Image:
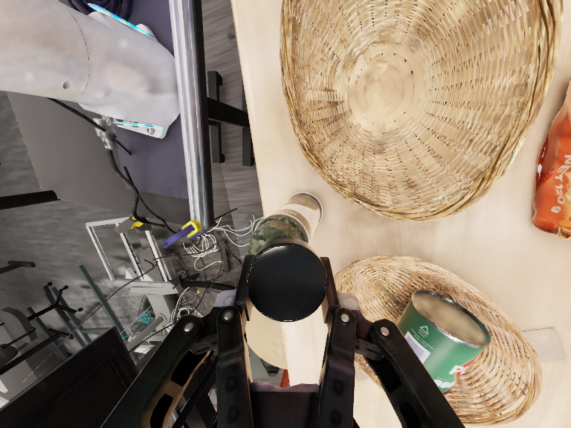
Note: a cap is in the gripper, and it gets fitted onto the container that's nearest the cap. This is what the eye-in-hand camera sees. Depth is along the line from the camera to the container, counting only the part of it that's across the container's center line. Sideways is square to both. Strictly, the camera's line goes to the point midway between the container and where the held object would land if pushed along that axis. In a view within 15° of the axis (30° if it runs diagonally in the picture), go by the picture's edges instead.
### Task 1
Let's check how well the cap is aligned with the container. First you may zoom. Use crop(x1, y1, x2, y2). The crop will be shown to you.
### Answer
crop(180, 190, 340, 350)
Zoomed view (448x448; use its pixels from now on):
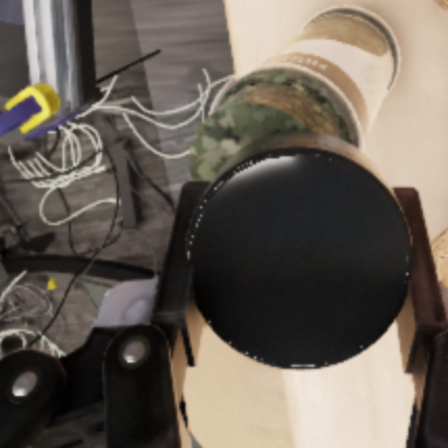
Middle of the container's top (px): (258, 175)
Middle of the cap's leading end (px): (300, 228)
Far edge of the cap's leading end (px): (252, 311)
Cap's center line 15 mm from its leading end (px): (298, 253)
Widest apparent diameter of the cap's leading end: 199 px
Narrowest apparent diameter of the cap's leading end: 193 px
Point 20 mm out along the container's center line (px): (228, 214)
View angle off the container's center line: 35°
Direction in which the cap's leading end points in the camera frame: [0.03, -0.07, 1.00]
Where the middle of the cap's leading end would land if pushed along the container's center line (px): (310, 208)
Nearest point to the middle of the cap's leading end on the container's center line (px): (245, 192)
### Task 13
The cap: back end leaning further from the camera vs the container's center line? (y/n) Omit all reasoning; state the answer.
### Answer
No
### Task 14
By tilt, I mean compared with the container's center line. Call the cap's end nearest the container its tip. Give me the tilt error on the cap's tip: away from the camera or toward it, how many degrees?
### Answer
Away from the camera, 19°
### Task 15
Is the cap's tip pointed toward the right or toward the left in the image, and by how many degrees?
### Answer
Toward the left, 7°
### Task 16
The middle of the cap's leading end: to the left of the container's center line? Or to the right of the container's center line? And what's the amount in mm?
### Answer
Right, 16 mm
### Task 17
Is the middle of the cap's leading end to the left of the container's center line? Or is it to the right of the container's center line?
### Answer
Right
